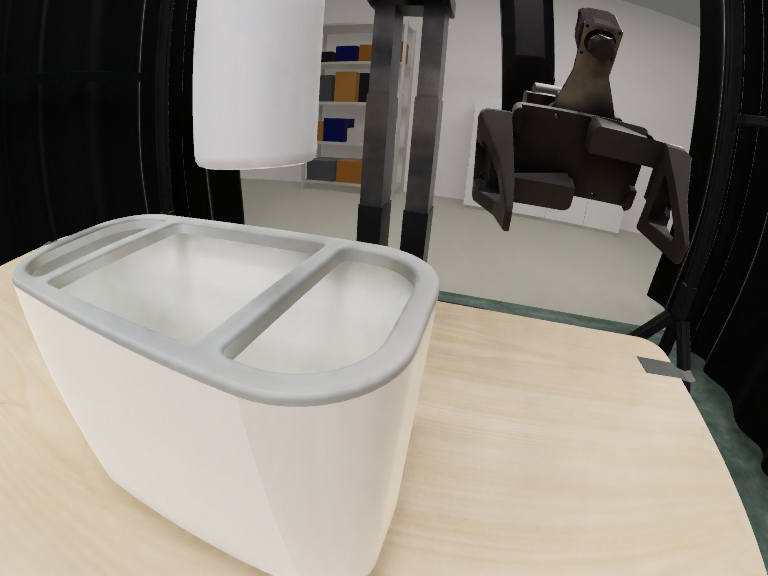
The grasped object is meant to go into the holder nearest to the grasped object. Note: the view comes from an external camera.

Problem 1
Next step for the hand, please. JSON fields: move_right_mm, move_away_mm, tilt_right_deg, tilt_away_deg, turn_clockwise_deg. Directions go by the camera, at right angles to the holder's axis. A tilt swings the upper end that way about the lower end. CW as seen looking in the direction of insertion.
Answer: {"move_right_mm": 20.0, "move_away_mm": 3.2, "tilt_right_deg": 1, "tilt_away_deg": 0, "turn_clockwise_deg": 0}
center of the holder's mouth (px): (347, 294)
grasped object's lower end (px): (255, 162)
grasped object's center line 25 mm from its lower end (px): (258, 39)
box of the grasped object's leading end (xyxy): [195, 155, 315, 171]
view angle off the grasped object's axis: 83°
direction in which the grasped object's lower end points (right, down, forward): [-0.06, 0.90, 0.44]
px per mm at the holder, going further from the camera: 1.9
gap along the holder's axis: 32 mm
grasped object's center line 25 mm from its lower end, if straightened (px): (259, 39)
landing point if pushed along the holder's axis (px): (262, 302)
